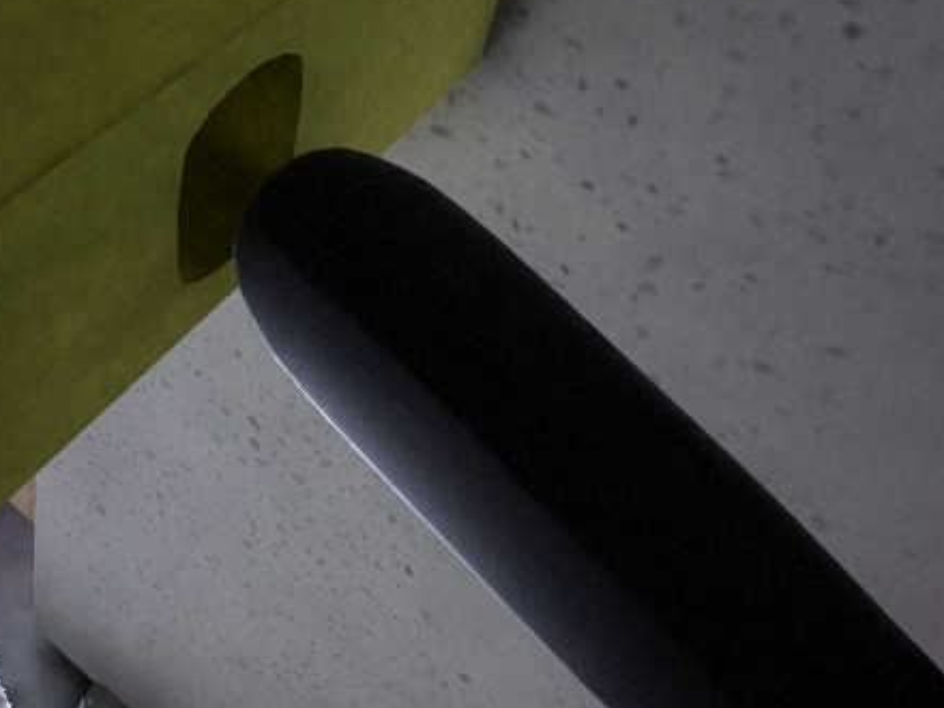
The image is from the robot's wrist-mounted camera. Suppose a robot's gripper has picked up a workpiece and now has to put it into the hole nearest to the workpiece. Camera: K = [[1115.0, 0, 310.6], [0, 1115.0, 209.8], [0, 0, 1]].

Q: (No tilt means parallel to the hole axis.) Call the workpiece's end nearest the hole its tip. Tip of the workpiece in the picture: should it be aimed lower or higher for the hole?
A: lower
